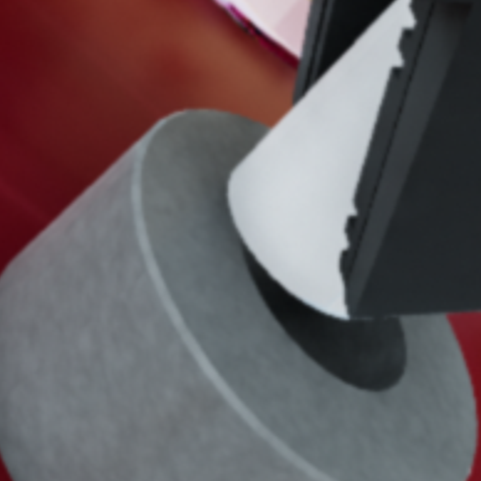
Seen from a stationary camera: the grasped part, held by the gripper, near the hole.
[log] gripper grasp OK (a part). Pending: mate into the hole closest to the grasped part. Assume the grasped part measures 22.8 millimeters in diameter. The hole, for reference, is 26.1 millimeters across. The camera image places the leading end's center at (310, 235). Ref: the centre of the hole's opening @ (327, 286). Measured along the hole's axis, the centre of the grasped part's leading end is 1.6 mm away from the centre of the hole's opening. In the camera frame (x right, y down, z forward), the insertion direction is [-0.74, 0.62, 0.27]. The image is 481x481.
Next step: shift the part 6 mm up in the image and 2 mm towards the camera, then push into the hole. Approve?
Not yet. That move goes the wrong way. Swing the part's back end 4° down in the image and 5° away from the camera, pivoting on its leading end. Shift the part 6 mm down in the image and 2 mm towards the camera. Then push it straight in.
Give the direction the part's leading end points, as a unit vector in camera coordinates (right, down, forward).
[-0.66, 0.66, 0.34]
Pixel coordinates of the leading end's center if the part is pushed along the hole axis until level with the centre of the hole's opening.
(301, 243)
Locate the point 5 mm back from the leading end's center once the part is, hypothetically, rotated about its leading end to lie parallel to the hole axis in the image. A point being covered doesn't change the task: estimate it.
(342, 208)
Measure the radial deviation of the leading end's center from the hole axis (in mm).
6 mm
